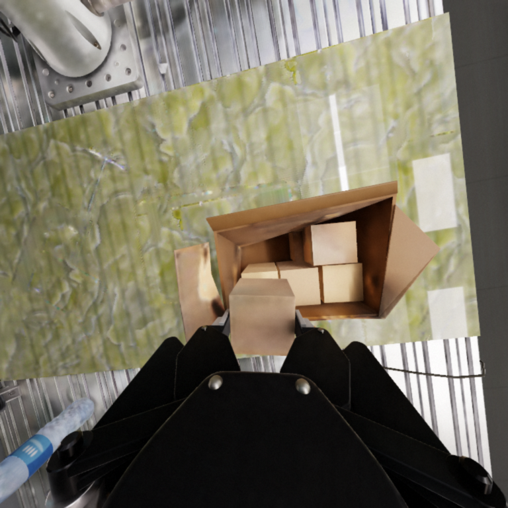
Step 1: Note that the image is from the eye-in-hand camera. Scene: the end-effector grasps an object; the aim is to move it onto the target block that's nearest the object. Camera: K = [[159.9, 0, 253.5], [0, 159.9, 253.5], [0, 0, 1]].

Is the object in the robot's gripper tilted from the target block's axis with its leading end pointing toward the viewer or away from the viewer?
Toward
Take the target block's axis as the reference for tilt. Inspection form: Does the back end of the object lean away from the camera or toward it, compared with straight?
The back end leans 4° away from the camera.
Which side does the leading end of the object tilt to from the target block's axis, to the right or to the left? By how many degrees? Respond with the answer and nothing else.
1° left
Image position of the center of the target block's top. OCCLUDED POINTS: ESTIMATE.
(260, 290)
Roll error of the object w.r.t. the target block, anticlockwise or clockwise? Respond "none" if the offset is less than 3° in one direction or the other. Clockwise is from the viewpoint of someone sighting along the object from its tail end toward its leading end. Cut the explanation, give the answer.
Clockwise
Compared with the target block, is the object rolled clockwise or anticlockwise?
Clockwise
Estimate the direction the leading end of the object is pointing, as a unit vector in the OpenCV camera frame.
[0.06, -0.14, 0.99]
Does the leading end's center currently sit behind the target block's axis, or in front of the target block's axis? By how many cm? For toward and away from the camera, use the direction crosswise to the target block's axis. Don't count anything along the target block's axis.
0.23 cm in front
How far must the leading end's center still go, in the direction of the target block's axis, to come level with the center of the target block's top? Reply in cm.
Hard to tell at this size: probably 3.30 to 5.90 cm. A closer look would help.
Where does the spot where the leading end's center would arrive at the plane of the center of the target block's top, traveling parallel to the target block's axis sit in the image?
(264, 289)
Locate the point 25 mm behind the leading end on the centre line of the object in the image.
(263, 310)
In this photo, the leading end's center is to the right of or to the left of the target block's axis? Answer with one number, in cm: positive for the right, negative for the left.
+0.52
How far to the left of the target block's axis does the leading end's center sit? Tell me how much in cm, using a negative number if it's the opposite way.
-0.52
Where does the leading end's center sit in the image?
(263, 300)
